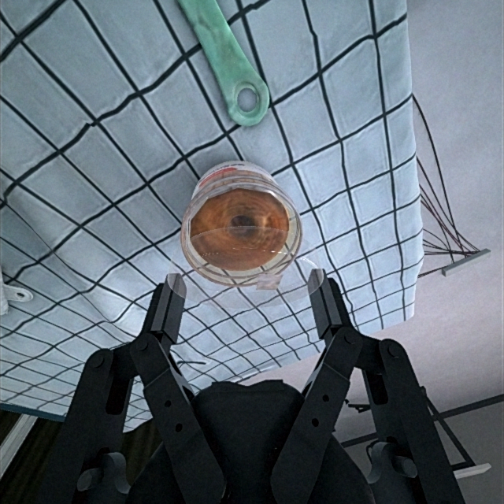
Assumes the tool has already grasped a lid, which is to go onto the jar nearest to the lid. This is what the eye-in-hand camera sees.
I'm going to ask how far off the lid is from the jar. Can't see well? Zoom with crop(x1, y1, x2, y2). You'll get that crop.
crop(160, 170, 410, 420)
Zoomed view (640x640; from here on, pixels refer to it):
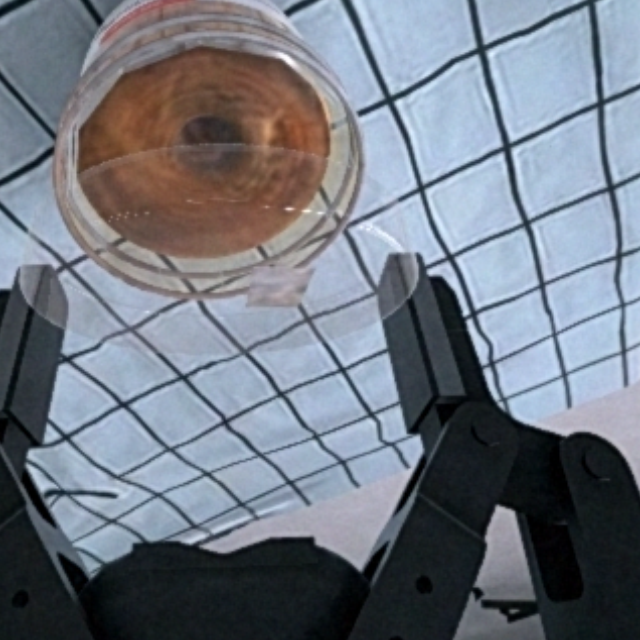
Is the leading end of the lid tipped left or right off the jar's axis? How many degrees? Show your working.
Leading end at [220, 255]
10 mm back along its center line: [221, 295]
If it were straight, that would be at [225, 284]
The difference has a component of 5.7 px left
At about 4.48 px/mm, that's 5.7 / 4.48 = 1.3 mm
Its tail end leans asin(1.3 / 10) = 7° that way, so its leading end points right
Answer: 7° right
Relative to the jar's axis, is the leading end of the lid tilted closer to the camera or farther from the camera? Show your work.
Leading end at [220, 255]
10 mm back along its center line: [221, 295]
If it were straight, that would be at [225, 284]
The difference has a component of 12.7 px farther from the camera
At about 3.25 px/mm, that's 12.7 / 3.25 = 3.9 mm
Its tail end leans asin(3.9 / 10) = 23° that way, so its leading end points closer to the camera
Answer: Closer
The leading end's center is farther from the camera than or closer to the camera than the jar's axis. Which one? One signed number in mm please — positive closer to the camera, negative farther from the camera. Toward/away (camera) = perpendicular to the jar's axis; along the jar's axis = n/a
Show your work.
Leading end at [220, 255], jar at [214, 189]
Gap along the axis ≈ 23.0 mm
Pushed straight on, it lands at [212, 200]
Its miss has a component of 10.9 px farther from the camera
Scale that way ≈ 3.09 px/mm
Offset = 10.9 / 3.09 = 3.5 mm
Answer: -3.5
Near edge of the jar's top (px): [190, 31]
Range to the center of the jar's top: 14.1 cm
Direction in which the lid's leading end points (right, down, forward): [-0.03, -0.86, 0.51]
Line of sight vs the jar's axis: 33°
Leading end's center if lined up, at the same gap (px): [223, 243]
